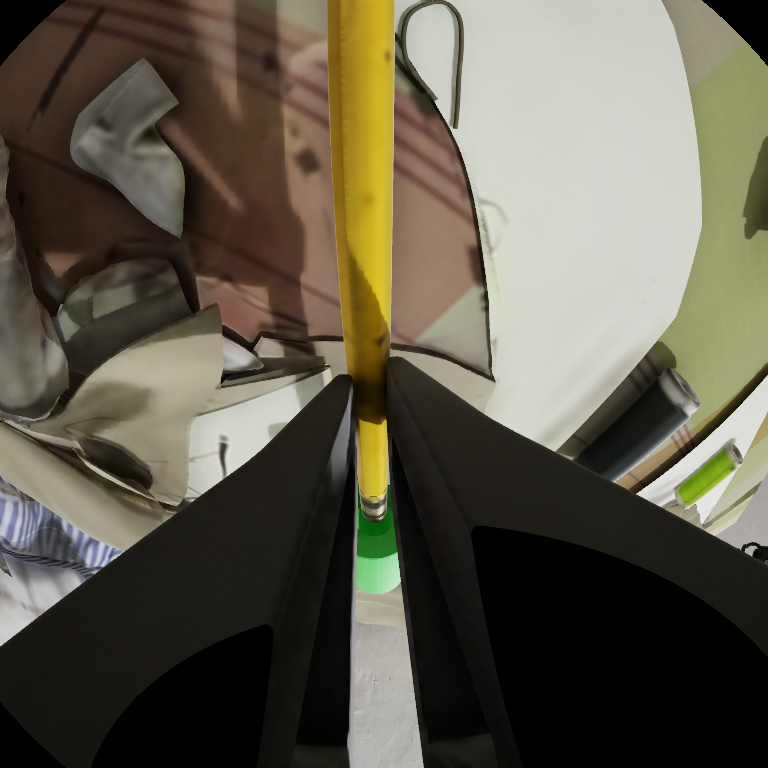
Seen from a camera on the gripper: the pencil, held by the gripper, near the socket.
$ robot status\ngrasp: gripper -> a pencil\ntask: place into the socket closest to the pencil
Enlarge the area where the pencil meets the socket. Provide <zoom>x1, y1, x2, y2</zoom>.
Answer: <zoom>310, 460, 410, 560</zoom>
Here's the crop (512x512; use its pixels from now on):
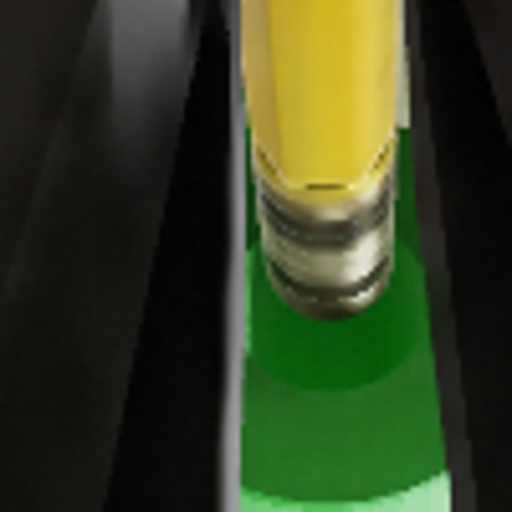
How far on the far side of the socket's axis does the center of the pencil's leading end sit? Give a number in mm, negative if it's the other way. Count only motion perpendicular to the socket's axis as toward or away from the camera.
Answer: 2
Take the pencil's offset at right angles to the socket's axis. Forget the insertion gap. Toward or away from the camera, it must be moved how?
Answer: Toward the camera
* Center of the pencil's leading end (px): (329, 270)
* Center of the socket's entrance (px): (328, 300)
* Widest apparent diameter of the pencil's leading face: 125 px
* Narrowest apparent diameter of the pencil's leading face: 111 px
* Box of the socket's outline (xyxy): [229, 213, 427, 391]
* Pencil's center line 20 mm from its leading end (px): (322, 120)
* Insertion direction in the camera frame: [-0.01, 0.71, 0.71]
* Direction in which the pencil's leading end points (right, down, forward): [0.00, 0.71, 0.70]
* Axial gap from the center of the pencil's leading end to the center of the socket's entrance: 1 mm
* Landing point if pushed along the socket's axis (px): (330, 279)
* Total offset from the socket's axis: 2 mm
